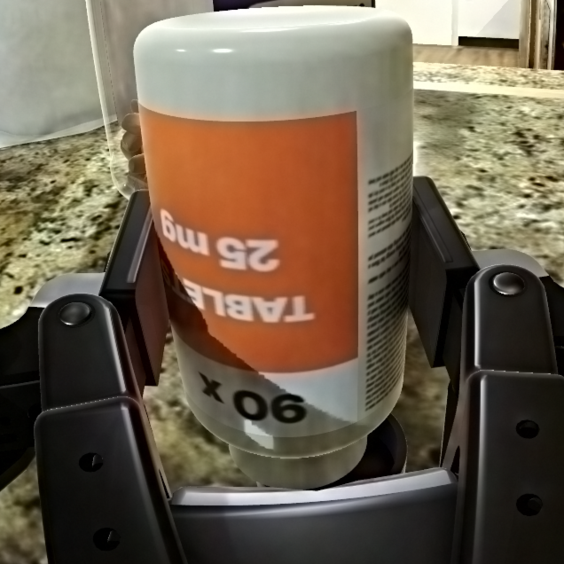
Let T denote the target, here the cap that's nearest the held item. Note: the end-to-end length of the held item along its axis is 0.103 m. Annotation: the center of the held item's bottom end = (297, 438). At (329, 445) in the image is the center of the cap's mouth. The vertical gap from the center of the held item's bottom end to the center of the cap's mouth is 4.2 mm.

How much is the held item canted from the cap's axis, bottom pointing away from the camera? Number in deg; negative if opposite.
-5

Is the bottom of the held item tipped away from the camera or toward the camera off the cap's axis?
Toward

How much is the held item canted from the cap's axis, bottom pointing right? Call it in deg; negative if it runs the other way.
-1

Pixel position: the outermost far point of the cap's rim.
(324, 396)

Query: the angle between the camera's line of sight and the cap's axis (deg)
36

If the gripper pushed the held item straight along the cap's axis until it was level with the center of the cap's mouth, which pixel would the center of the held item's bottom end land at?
(298, 447)

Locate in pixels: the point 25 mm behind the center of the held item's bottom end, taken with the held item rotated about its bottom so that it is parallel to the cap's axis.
(291, 374)

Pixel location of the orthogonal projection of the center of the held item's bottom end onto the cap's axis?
(328, 436)

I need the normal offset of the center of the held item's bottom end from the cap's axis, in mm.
7.8
